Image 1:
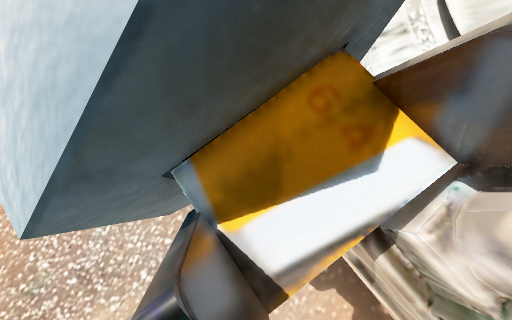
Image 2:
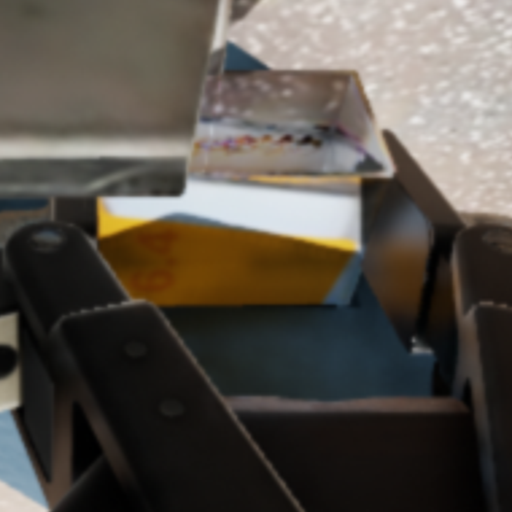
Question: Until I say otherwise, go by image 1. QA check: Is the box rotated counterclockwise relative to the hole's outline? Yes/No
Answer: Yes
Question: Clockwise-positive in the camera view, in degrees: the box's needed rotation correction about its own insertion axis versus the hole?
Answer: 2°
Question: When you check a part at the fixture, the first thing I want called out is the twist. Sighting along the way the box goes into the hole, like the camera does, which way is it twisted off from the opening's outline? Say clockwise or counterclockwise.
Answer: counterclockwise
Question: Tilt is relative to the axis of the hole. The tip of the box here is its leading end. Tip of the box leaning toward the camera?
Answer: No
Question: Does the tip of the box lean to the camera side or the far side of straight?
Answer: It leans to the far side, by 3°.
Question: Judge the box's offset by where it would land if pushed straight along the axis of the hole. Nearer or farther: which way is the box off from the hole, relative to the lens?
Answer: Nearer
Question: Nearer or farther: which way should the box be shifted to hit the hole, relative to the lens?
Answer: Farther
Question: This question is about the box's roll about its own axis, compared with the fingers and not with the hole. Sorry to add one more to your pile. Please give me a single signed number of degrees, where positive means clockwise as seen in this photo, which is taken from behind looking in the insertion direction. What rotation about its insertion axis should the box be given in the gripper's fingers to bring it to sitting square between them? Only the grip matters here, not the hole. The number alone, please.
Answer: 2
